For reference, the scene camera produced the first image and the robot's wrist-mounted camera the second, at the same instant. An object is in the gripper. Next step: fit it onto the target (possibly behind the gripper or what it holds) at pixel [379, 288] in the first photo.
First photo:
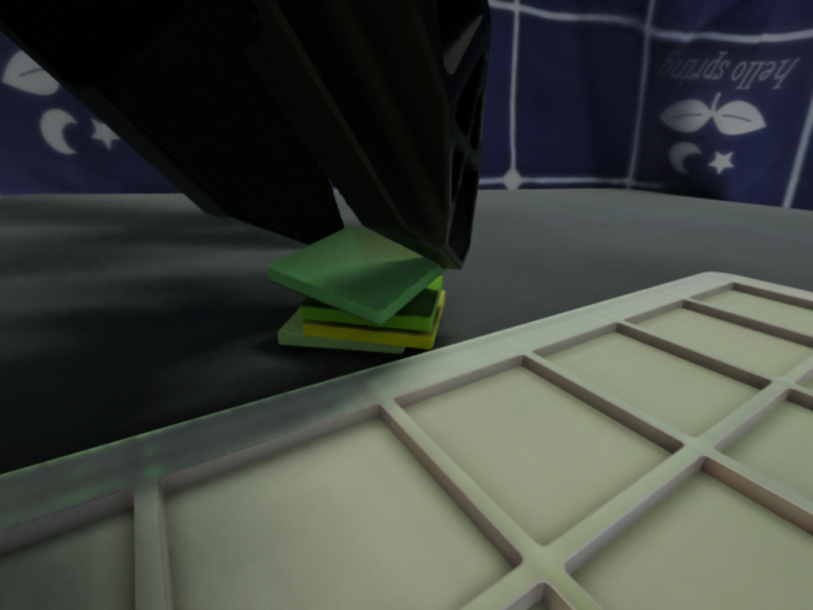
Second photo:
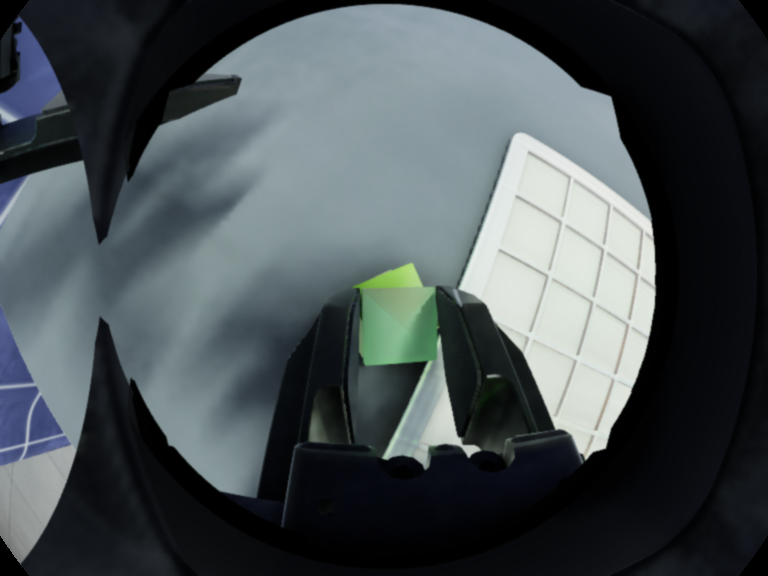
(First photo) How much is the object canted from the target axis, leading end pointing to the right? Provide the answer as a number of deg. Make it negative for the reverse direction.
0

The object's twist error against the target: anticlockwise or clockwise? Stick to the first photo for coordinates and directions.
The twist error is clockwise.

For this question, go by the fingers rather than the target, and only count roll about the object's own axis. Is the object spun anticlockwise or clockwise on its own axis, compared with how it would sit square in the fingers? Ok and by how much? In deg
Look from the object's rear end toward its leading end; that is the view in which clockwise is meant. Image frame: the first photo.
anticlockwise, 2 degrees

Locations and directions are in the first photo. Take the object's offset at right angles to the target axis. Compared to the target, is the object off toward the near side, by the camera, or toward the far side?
Toward the near side, 6.0 mm.

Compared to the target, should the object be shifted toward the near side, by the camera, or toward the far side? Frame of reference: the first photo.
Toward the far side, 6.0 mm.

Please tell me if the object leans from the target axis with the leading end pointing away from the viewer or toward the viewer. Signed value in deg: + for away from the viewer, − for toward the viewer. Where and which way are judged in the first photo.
11

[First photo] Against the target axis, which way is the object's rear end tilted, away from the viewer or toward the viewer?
toward
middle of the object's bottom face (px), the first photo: (363,273)
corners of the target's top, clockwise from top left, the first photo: (297,304), (340,267), (444,275), (431,316)
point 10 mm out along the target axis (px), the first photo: (379,244)
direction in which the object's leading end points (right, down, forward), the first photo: [-0.05, 0.84, 0.54]
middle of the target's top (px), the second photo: (394,307)
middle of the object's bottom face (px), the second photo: (399,324)
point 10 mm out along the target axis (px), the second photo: (397,304)
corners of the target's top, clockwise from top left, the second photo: (347,288), (412,261), (440,325), (375,354)
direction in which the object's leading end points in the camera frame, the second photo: [-0.20, 0.00, 0.98]
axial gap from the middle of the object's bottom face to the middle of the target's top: 5.2 mm
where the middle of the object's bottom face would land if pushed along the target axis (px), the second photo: (397,325)
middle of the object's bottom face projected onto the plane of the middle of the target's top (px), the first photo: (363,297)
